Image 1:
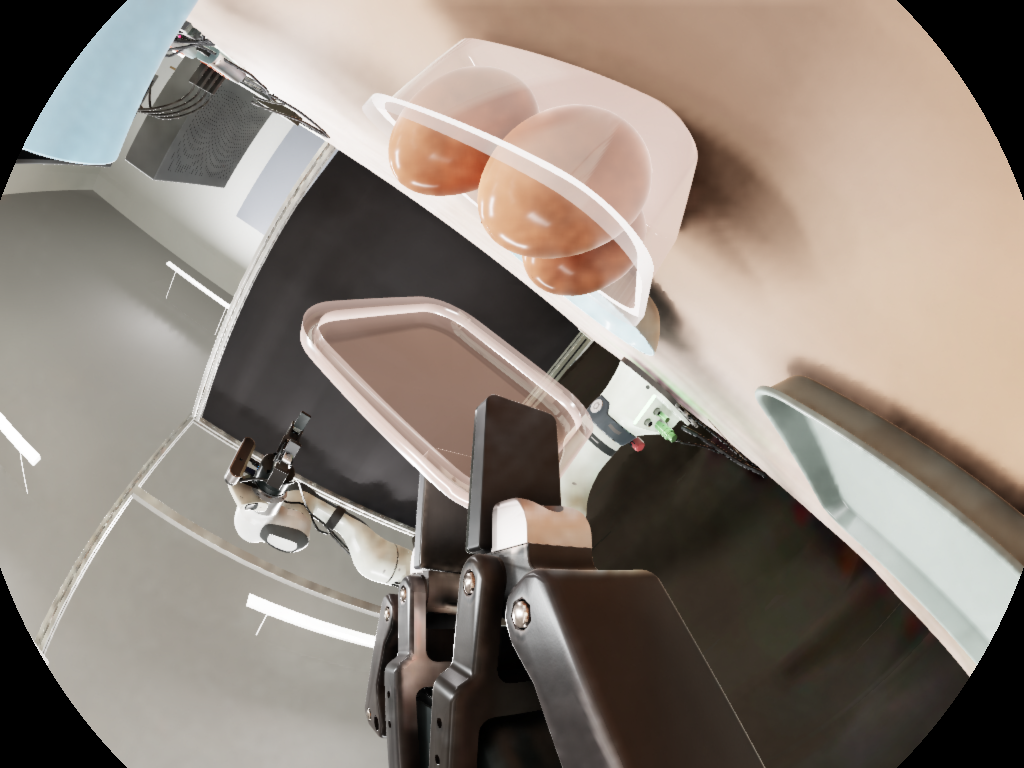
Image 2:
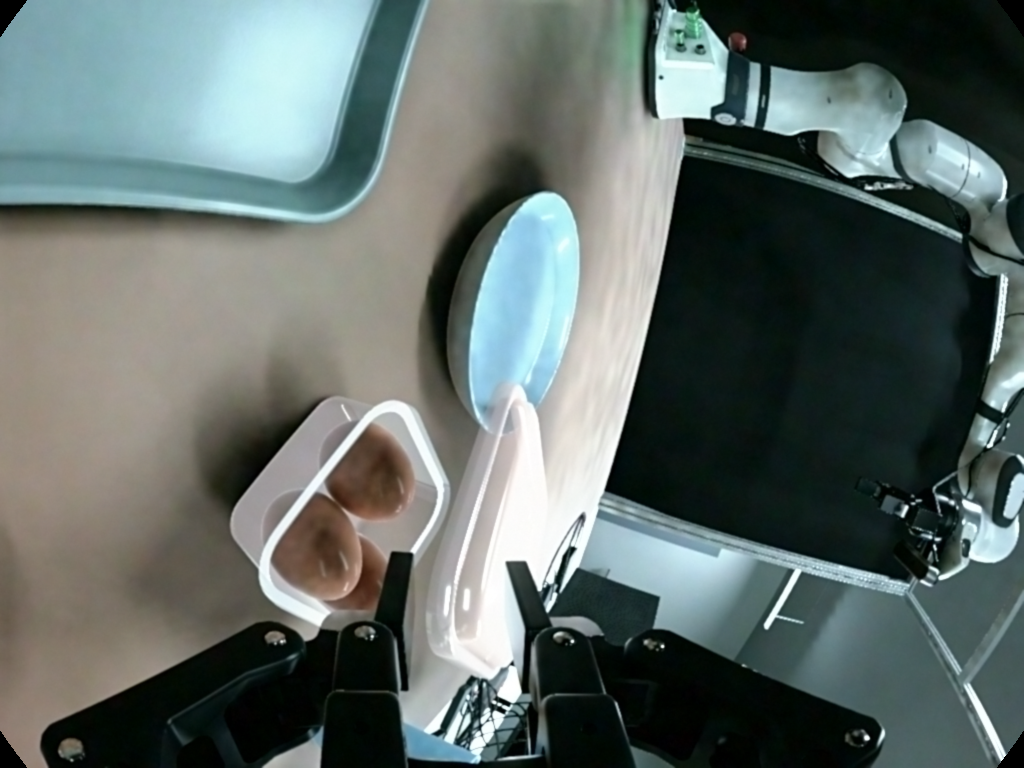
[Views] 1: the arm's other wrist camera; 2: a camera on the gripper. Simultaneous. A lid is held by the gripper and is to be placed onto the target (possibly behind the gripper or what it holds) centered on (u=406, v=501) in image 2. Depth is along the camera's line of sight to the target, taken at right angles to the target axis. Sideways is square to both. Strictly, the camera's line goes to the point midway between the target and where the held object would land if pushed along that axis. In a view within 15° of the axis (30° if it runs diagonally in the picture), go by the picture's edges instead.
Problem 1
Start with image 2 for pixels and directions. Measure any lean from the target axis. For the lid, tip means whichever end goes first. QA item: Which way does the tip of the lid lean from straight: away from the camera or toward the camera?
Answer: The tip leans 2.6° toward the camera.
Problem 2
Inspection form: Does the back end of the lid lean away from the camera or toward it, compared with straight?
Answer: The back end leans 2.6° away from the camera.
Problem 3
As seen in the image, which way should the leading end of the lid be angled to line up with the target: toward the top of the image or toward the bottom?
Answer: top
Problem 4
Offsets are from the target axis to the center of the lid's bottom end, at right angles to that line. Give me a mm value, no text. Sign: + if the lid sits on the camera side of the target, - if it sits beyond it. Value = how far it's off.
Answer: -2.1
